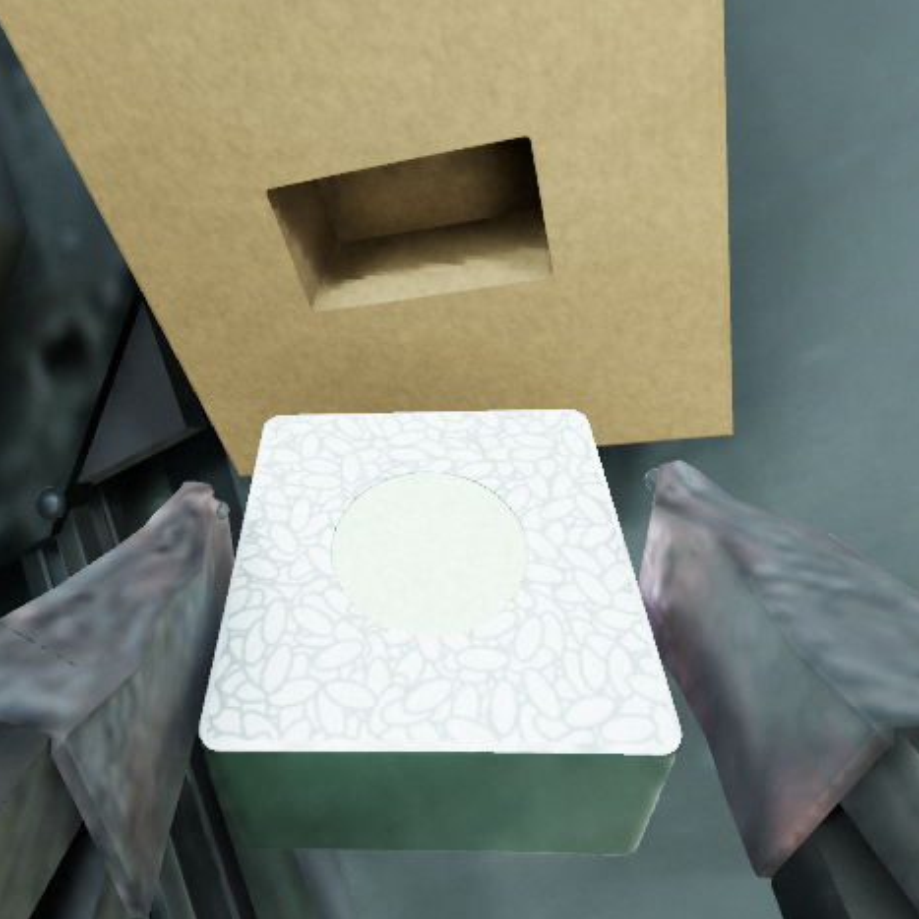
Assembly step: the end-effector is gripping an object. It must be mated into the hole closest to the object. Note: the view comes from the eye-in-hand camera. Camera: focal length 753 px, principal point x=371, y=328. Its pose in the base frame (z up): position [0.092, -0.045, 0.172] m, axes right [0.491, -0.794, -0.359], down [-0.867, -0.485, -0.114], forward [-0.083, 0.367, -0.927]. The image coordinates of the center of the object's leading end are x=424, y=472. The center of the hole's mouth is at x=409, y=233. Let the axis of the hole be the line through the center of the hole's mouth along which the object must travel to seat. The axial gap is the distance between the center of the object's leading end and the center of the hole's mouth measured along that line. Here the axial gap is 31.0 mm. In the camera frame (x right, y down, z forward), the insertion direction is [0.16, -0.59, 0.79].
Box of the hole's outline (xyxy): [264, 134, 554, 313]
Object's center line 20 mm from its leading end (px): x=429, y=621
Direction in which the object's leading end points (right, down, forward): [0.03, -0.61, 0.79]
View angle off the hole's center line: 30°
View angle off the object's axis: 48°
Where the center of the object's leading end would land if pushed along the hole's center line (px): x=445, y=324
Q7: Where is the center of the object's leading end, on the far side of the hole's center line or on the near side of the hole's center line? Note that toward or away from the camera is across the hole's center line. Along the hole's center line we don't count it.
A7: Far side
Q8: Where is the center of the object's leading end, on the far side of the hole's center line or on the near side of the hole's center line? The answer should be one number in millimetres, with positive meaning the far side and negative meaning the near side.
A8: 14.9
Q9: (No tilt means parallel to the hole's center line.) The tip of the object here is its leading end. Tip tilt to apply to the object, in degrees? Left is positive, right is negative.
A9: -7°
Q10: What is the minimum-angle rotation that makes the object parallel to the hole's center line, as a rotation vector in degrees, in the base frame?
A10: [-6, 0, -4]
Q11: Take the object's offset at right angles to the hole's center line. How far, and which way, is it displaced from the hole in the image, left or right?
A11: 7.6 mm right
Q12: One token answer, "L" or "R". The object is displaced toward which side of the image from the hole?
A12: R
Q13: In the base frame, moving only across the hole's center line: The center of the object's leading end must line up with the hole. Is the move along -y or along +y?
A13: +y
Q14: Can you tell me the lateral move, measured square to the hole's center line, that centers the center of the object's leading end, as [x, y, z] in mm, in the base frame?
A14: [9.2, 7.9, 11.5]
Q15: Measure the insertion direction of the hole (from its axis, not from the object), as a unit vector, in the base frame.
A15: [0.52, 0.45, -0.73]
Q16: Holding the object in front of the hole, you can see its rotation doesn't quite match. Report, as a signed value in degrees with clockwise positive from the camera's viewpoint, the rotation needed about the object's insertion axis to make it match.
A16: -13 degrees
